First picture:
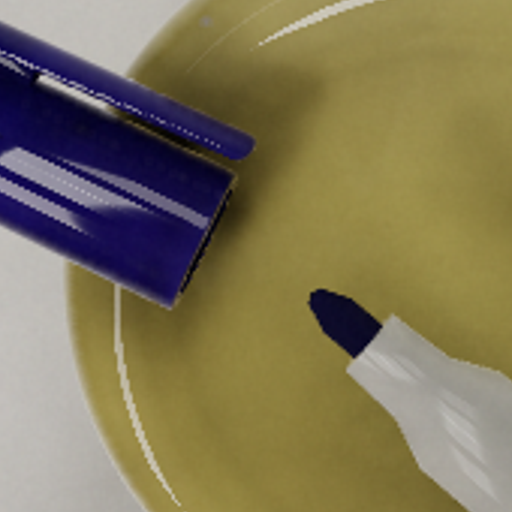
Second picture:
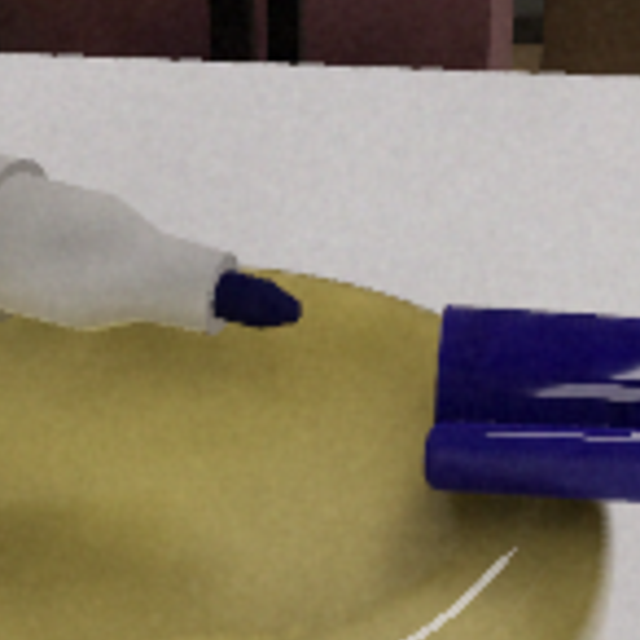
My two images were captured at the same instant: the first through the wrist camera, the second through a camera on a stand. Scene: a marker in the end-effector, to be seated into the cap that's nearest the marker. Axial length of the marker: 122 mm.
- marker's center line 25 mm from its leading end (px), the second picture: (46, 249)
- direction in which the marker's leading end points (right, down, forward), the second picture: [0.93, 0.24, -0.26]
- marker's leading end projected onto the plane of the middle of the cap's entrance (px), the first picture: (201, 240)
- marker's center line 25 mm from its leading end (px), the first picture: (503, 456)
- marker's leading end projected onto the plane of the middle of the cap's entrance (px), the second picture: (438, 321)
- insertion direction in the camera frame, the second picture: [0.99, 0.06, -0.10]
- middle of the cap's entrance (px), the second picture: (439, 392)
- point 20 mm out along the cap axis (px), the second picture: (220, 379)
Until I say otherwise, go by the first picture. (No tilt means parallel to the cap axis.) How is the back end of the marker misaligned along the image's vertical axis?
Tilted down
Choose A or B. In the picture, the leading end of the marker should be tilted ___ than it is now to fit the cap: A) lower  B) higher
A
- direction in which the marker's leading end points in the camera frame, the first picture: [-0.76, -0.65, -0.06]
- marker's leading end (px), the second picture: (302, 314)
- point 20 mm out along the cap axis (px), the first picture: (380, 326)
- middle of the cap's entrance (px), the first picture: (205, 242)
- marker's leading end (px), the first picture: (310, 292)
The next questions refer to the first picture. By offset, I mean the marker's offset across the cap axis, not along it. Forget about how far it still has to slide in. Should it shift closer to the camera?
No
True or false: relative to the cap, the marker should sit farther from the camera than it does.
True
